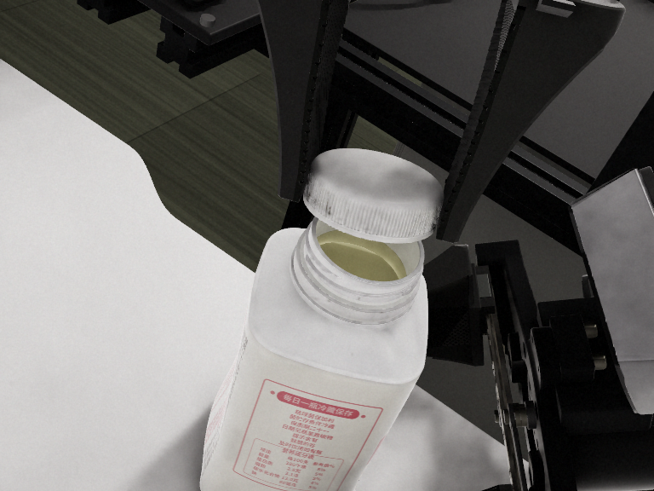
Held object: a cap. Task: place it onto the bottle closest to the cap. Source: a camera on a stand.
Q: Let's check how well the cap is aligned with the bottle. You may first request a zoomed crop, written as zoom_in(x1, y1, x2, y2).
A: zoom_in(240, 80, 490, 330)
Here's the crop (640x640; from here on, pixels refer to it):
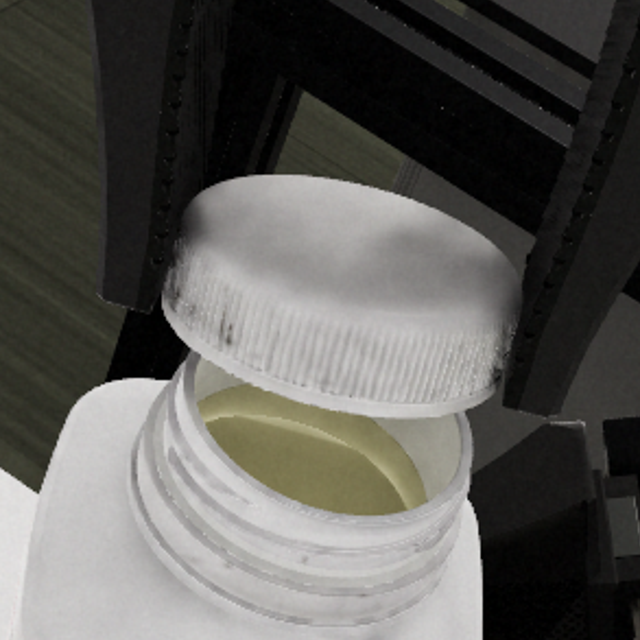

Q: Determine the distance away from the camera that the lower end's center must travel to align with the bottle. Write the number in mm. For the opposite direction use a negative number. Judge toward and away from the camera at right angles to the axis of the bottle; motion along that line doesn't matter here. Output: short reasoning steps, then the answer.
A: Lower end at [332, 332], bottle at [330, 409]
Gap along the axis ≈ 8.9 mm
Pushed straight on, it lands at [309, 387]
Its miss has a component of 12.6 px further from the camera
Scale that way ≈ 5.59 px/mm
Offset = 12.6 / 5.59 = 2.3 mm
Answer: -2.3

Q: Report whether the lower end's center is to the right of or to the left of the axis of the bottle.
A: left

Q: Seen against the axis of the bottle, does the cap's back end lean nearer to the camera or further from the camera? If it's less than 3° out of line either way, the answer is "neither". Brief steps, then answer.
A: If it were straight, the cap would be seen about 51° from end-on
It's seen about 66° from end-on
Its back end leans 66 - 51 = 15° further from the camera, so its lower end points nearer to the camera
Answer: further

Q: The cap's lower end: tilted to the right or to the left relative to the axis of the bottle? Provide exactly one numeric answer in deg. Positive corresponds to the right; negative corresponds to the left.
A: 7

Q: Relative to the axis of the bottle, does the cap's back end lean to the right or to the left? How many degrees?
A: 7° left

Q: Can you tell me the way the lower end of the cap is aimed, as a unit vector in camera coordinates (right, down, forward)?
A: [-0.20, 0.87, 0.46]
